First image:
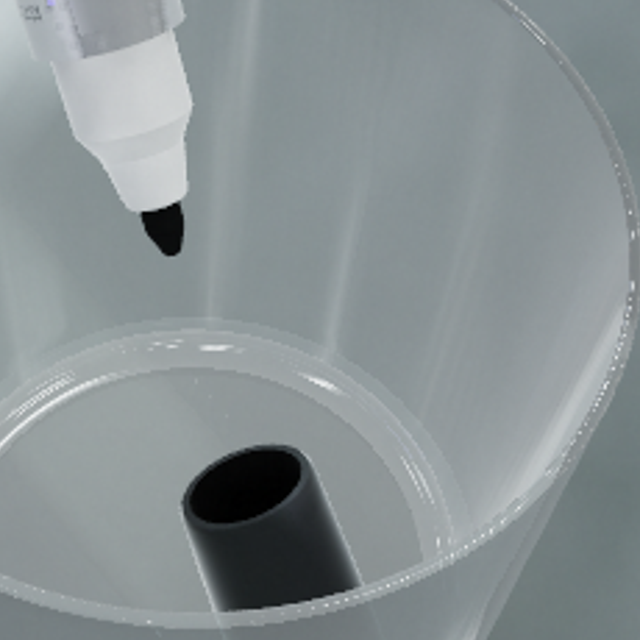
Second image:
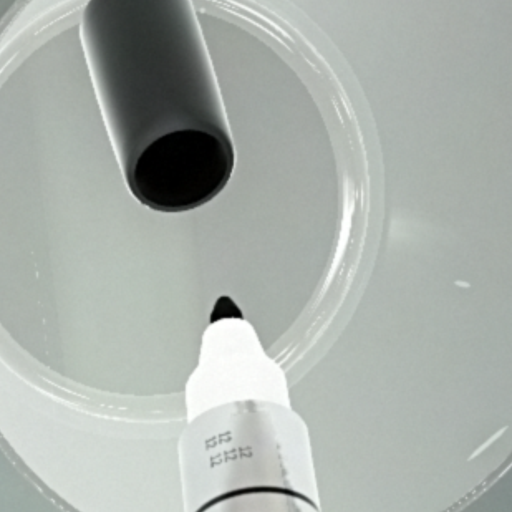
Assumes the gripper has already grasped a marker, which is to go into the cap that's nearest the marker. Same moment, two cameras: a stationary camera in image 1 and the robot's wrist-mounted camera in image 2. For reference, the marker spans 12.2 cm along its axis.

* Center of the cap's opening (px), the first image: (245, 485)
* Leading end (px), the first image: (173, 255)
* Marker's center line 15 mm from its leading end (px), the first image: (134, 121)
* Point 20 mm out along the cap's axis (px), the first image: (189, 340)
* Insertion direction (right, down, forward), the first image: [0.27, 0.87, 0.41]
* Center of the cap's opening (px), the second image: (180, 169)
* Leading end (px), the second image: (223, 299)
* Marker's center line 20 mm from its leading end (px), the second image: (239, 416)
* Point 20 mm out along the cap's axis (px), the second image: (208, 260)
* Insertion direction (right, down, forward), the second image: [-0.11, -0.77, 0.63]
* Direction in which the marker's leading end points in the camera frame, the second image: [-0.01, -0.81, 0.58]
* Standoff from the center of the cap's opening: 31.5 mm
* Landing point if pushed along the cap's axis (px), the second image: (178, 150)
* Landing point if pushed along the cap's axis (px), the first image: (264, 492)

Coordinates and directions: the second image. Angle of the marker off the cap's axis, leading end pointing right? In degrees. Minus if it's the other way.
+7

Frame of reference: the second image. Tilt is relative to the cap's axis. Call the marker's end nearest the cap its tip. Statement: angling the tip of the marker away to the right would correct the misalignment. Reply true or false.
false

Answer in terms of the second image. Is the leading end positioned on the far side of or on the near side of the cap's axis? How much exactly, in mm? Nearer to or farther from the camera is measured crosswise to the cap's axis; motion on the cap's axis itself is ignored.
3.3 mm to the near side

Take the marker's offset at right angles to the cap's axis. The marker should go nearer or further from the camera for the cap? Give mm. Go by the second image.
Further, 3.3 mm.

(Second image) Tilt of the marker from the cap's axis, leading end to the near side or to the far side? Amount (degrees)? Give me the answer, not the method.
2 degrees to the near side

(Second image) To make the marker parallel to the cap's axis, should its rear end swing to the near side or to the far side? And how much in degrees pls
2 degrees to the near side
